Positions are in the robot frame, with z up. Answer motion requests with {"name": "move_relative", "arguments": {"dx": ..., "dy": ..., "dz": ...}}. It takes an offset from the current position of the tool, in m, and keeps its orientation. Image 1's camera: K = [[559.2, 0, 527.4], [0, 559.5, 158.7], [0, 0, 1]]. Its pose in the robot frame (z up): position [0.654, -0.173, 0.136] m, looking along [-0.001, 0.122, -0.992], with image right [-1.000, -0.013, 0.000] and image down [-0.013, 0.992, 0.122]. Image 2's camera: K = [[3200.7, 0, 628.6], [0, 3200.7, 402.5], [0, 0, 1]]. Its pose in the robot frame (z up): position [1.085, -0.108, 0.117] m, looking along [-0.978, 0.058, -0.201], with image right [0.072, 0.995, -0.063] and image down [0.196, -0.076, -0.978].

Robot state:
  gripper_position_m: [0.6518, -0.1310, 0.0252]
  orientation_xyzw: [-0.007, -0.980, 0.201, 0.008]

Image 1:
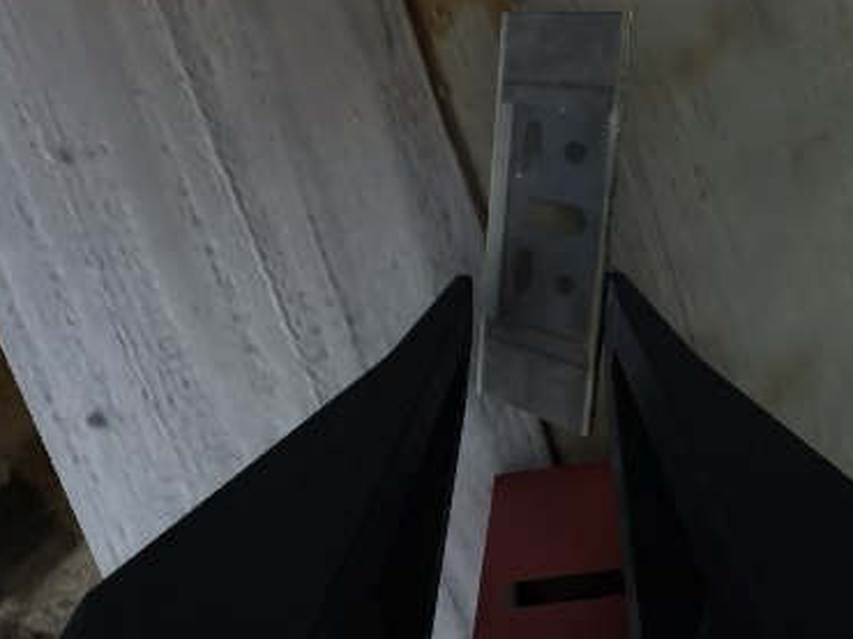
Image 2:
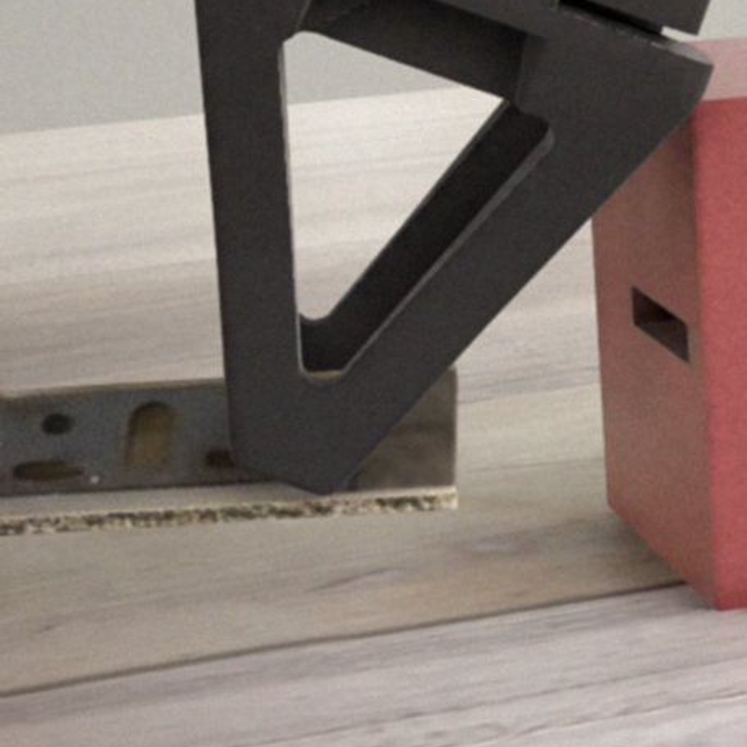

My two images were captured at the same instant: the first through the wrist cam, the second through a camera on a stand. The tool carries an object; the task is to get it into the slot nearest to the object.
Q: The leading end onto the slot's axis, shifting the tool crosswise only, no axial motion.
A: {"name": "move_relative", "arguments": {"dx": -0.0055, "dy": -0.0010, "dz": 0.0114}}
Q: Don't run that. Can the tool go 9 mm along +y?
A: {"name": "move_relative", "arguments": {"dx": 0.0000, "dy": 0.0090, "dz": 0.0000}}
